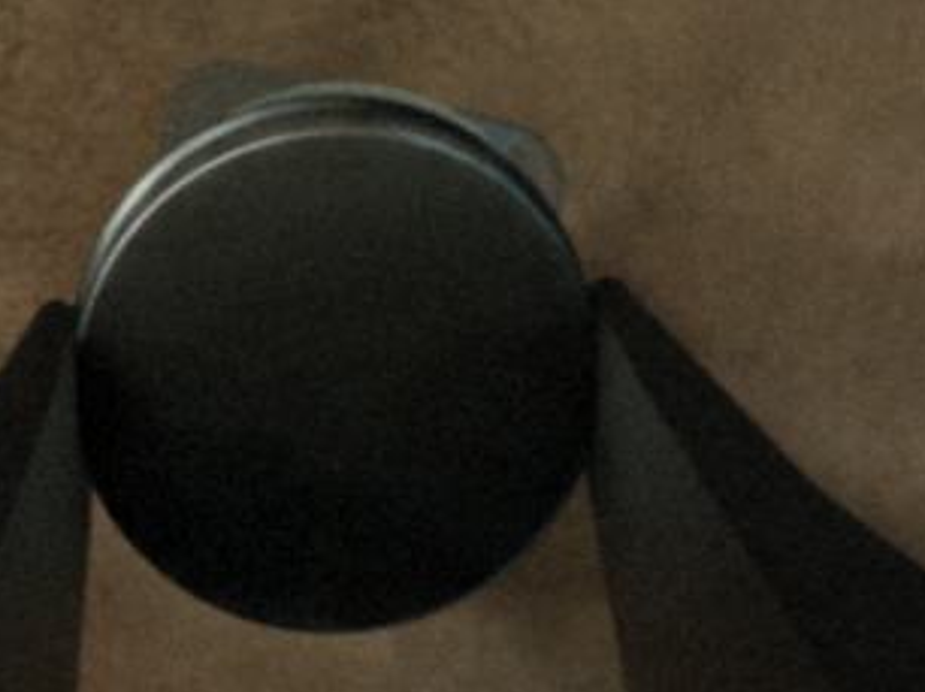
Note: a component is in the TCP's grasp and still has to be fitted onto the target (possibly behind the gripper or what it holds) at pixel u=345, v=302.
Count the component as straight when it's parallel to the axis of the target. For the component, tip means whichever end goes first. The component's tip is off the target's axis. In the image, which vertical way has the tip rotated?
Up
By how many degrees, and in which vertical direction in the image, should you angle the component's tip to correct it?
11.7° down
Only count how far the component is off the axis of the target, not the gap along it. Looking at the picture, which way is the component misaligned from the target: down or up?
Down
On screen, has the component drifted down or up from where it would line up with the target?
Down
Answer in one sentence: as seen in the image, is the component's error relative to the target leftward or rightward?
Its error is leftward.
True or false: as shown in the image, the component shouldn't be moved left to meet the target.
True
